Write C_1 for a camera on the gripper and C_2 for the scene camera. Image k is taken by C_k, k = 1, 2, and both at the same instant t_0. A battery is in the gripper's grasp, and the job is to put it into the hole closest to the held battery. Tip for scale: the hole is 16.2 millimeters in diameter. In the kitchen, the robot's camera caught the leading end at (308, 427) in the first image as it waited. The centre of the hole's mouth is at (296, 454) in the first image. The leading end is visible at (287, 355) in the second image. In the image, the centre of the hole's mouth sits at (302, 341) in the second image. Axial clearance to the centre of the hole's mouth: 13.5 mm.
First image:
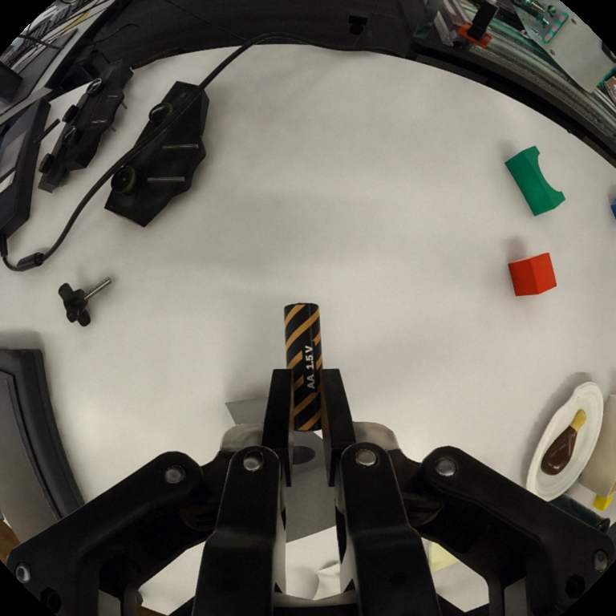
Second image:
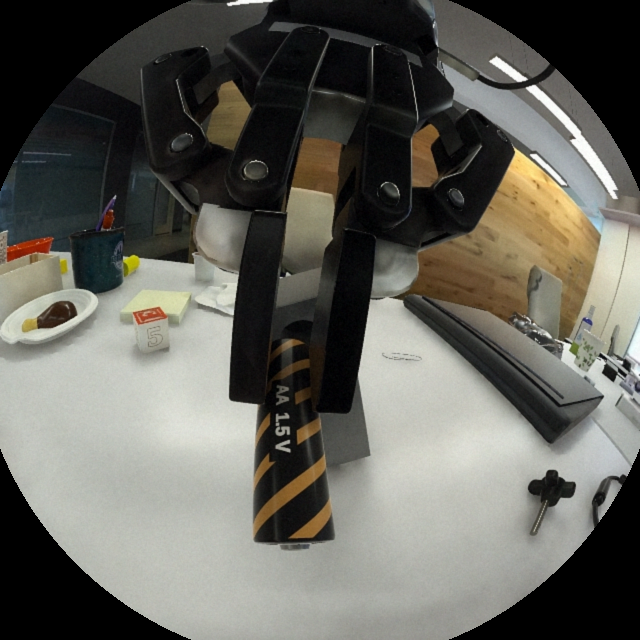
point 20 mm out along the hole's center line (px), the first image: (292, 411)
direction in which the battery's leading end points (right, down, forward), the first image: [0.06, 0.98, -0.19]
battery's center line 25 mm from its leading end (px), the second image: (288, 434)
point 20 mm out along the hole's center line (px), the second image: (308, 377)
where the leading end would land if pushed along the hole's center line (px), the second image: (286, 333)
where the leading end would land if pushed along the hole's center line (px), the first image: (310, 456)

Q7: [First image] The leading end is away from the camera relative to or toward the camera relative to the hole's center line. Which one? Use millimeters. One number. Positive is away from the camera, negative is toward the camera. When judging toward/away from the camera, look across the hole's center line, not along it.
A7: -2.5

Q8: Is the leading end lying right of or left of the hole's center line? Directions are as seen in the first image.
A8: right

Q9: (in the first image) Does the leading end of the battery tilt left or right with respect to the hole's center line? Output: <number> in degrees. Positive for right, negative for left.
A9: -1

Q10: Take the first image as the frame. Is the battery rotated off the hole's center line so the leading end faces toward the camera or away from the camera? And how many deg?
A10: 11° toward

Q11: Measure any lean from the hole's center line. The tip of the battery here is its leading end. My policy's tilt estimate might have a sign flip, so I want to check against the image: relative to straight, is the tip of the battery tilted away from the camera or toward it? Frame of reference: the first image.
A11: The tip is tilted toward the camera.

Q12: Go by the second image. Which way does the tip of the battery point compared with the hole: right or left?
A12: Right

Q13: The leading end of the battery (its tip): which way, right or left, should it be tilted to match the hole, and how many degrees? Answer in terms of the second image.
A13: Left, 3°
